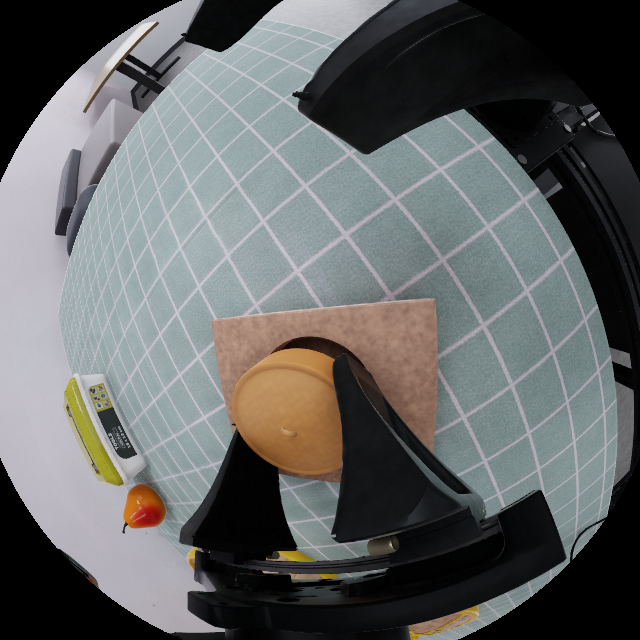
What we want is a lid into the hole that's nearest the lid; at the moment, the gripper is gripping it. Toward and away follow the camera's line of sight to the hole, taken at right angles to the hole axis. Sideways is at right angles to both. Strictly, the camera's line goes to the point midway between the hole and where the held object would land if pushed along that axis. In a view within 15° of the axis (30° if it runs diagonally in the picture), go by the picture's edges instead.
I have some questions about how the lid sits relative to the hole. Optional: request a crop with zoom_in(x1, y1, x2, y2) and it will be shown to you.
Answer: zoom_in(210, 260, 450, 500)
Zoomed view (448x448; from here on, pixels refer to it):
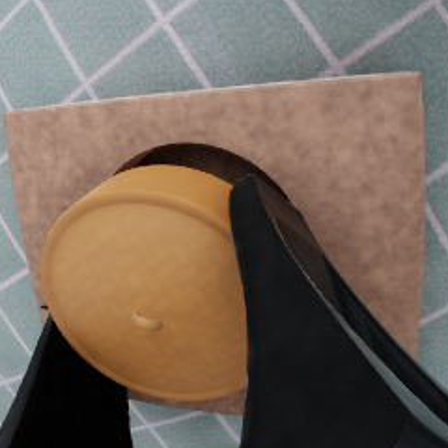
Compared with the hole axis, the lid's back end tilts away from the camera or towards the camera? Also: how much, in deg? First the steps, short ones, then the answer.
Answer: Leading end at [175, 274]
20 mm back along its center line: [149, 317]
If it were straight, that would be at [143, 309]
The difference has a component of 2.2 px away from the camera
At about 3.28 px/mm, that's 2.2 / 3.28 = 0.7 mm
Its back end leans asin(0.7 / 20) = 2° that way, so its leading end points towards the camera
Answer: away, 2 deg
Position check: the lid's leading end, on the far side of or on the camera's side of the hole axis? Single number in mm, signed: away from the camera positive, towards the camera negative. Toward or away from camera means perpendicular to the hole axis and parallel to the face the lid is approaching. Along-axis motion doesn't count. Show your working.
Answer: Leading end at [175, 274], hole at [192, 255]
Gap along the axis ≈ 6.3 mm
Pushed straight in, it lands at [183, 265]
Its miss has a component of 12.9 px away from the camera
Scale that way ≈ 3.07 px/mm
Offset = 12.9 / 3.07 = 4.2 mm
Answer: 4.2
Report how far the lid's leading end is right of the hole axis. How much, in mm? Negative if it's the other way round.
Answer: -0.2
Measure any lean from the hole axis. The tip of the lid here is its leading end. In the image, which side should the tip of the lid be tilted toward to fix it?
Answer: Right
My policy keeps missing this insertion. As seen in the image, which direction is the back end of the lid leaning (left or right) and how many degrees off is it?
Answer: Right, 6 degrees
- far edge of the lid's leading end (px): [120, 333]
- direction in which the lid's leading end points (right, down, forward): [0.24, -0.19, 0.95]
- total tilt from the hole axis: 7 deg
